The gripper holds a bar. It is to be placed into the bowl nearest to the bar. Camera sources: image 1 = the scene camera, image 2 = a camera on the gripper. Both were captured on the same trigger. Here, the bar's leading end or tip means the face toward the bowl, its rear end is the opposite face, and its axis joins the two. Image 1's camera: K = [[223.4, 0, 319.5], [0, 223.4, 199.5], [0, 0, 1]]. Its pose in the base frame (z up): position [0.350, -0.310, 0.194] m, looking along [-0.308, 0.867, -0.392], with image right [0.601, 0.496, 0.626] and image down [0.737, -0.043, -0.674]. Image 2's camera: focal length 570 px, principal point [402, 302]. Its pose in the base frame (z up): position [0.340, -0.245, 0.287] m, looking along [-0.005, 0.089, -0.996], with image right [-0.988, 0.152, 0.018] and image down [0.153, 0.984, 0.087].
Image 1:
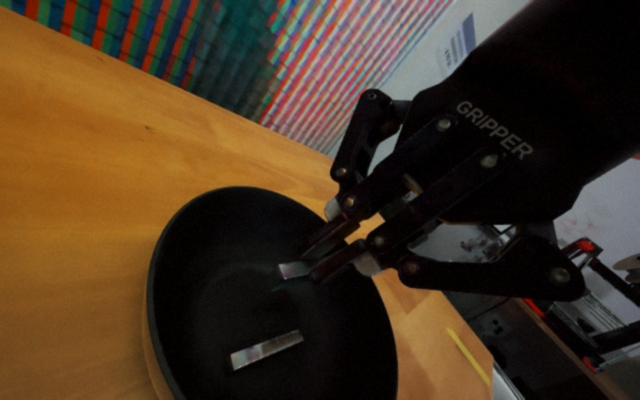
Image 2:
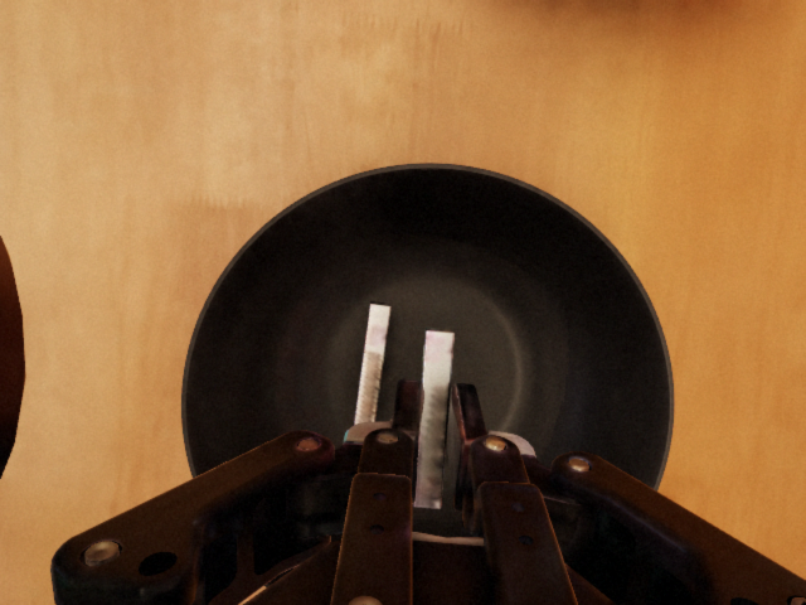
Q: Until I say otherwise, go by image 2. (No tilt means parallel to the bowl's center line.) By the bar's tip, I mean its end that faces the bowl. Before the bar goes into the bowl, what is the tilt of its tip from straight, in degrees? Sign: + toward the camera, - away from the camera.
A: -4.3°
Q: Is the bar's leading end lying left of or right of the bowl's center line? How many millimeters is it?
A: right, 1.0 mm
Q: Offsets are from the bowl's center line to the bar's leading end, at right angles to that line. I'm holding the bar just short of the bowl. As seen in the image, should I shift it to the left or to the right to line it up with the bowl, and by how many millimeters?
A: To the left, 1.0 mm
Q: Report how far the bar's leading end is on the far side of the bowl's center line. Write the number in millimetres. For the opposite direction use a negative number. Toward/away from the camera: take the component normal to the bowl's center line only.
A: -1.2
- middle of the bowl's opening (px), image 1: [304, 277]
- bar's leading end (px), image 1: [304, 275]
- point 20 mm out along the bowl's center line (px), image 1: [323, 260]
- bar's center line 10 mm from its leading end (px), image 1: [313, 267]
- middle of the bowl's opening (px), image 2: [430, 413]
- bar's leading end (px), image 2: [432, 411]
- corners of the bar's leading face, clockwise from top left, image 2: [425, 327], [452, 329], [439, 495], [412, 493]
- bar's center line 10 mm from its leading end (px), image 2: [433, 418]
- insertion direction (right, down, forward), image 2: [-0.02, -0.09, 1.00]
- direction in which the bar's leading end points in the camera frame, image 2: [0.01, -0.02, 1.00]
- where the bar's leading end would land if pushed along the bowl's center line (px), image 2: [431, 409]
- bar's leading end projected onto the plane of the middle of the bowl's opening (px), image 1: [302, 277]
